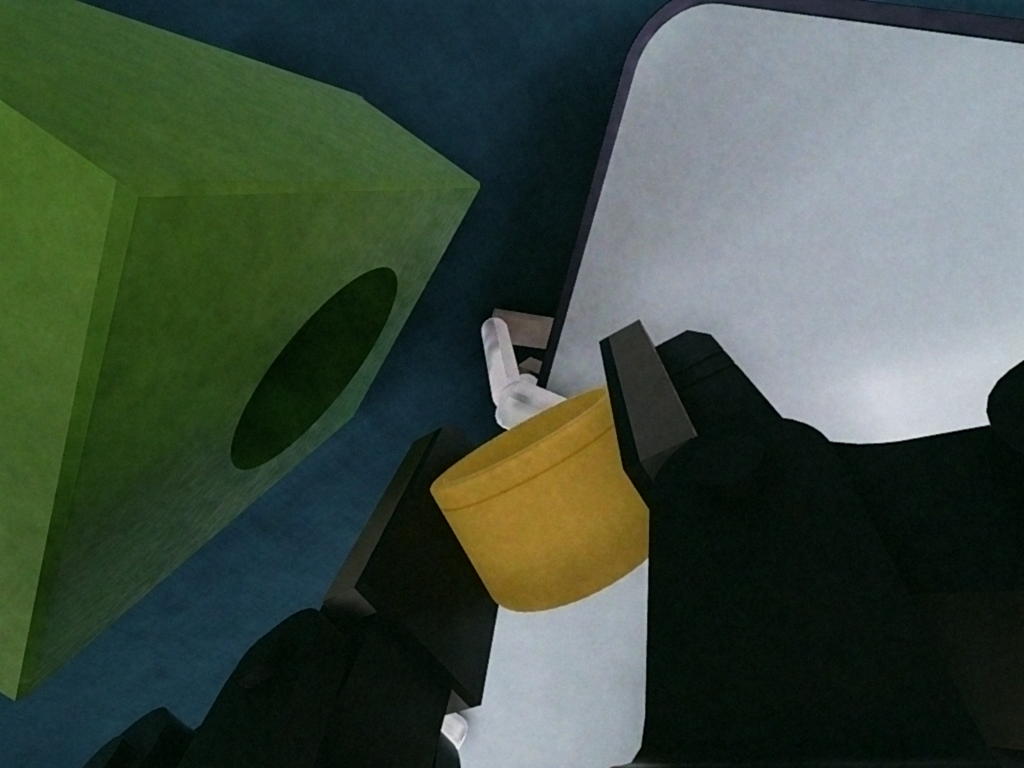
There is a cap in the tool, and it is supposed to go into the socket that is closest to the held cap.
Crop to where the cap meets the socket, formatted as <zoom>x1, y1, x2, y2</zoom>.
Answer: <zoom>180, 0, 810, 630</zoom>
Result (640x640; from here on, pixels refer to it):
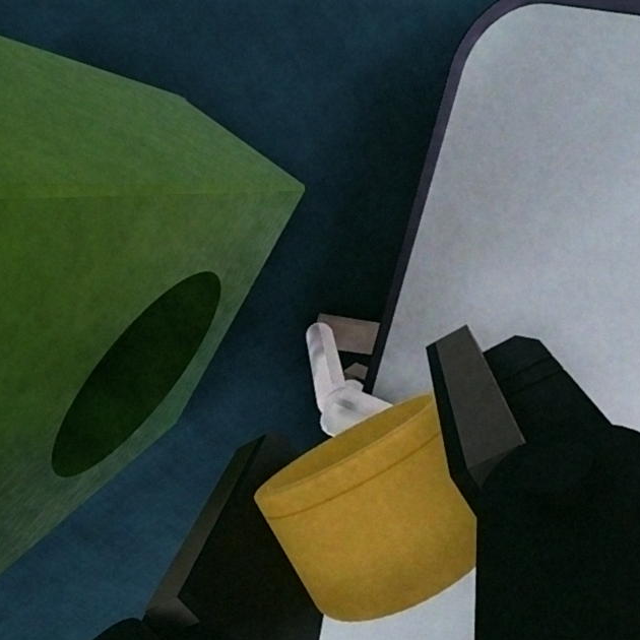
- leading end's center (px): [349, 439]
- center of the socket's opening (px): [147, 374]
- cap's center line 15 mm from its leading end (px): [400, 531]
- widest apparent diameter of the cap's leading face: 223 px
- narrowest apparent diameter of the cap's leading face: 28 px
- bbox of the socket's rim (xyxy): [51, 271, 220, 477]
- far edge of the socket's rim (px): [174, 385]
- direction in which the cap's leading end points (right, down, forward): [-0.48, -0.88, -0.02]

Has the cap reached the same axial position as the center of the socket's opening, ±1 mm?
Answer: no
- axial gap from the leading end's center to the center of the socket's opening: 2.83 cm
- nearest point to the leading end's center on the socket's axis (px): [315, 489]
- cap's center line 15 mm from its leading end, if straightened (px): [435, 498]
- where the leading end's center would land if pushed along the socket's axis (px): [182, 324]

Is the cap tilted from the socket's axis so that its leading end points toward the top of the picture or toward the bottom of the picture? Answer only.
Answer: up

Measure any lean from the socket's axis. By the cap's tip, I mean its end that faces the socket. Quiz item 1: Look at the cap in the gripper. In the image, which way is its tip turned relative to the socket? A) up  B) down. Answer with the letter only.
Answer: A
